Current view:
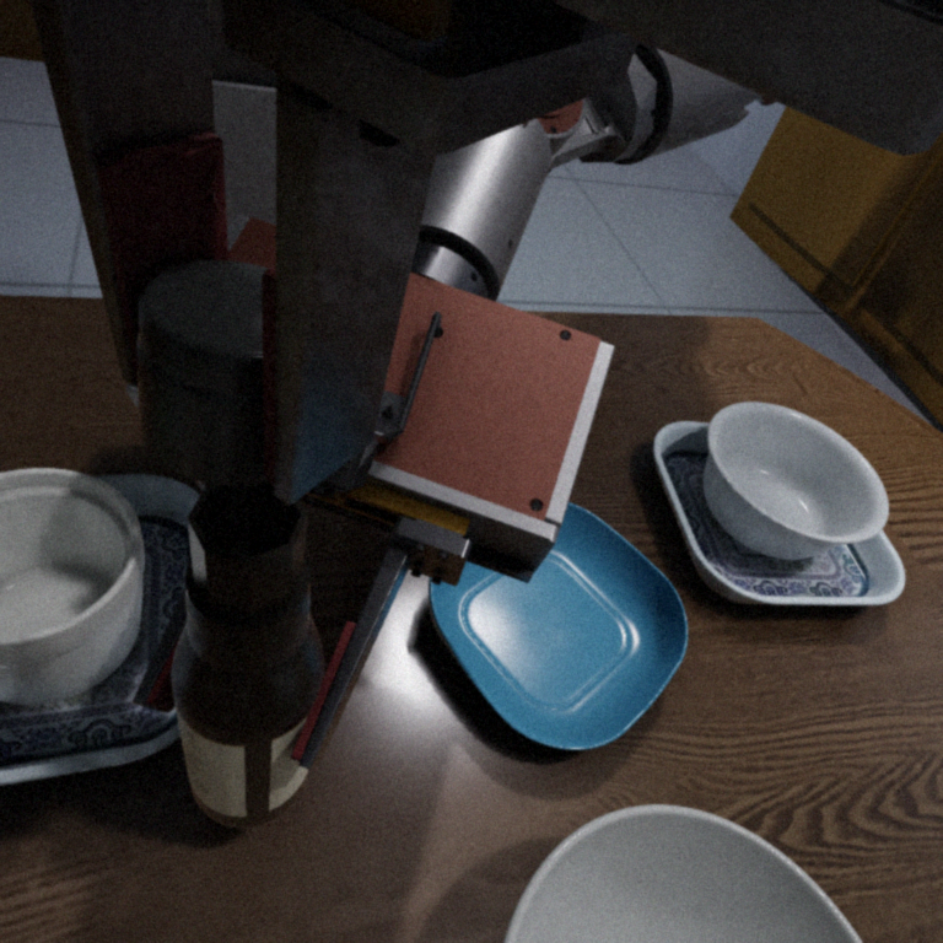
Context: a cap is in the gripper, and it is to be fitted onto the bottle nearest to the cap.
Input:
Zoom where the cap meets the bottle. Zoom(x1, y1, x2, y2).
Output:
zoom(10, 220, 440, 650)
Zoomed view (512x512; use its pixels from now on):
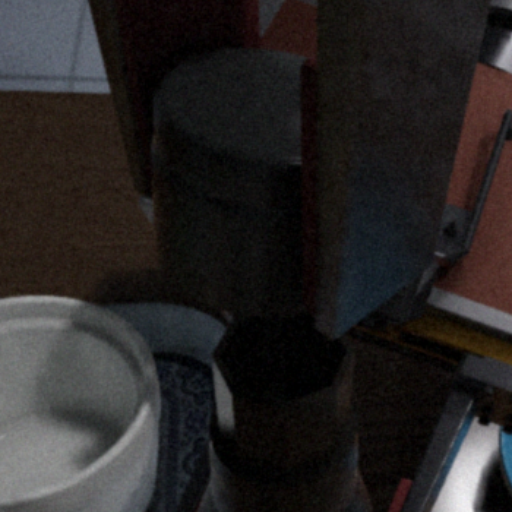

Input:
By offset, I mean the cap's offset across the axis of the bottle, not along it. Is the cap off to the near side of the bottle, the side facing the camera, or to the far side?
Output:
near

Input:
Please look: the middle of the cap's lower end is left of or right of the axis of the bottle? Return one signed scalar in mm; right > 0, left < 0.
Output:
-3.1

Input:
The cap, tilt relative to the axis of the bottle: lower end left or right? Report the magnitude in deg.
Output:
Left, 4.6 degrees

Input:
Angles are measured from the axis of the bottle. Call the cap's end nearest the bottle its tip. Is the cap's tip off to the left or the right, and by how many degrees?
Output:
The left, 4.6°

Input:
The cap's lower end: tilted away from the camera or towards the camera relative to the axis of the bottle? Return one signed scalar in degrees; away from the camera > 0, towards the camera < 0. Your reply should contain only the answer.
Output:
-4.0

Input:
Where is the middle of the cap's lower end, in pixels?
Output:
[262, 246]

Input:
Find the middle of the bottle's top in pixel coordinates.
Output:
[284, 352]

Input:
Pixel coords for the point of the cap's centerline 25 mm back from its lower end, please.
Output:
[273, 111]

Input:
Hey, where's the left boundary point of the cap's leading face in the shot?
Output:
[154, 240]

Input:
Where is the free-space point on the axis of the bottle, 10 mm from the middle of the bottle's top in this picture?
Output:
[284, 318]

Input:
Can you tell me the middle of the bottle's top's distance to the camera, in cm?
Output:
16.5 cm

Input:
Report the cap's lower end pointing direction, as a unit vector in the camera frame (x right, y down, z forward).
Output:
[-0.28, 0.72, 0.64]

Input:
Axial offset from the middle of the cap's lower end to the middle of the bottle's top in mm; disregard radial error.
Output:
31.3 mm

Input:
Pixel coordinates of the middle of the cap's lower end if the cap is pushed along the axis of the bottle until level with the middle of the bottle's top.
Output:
[267, 366]
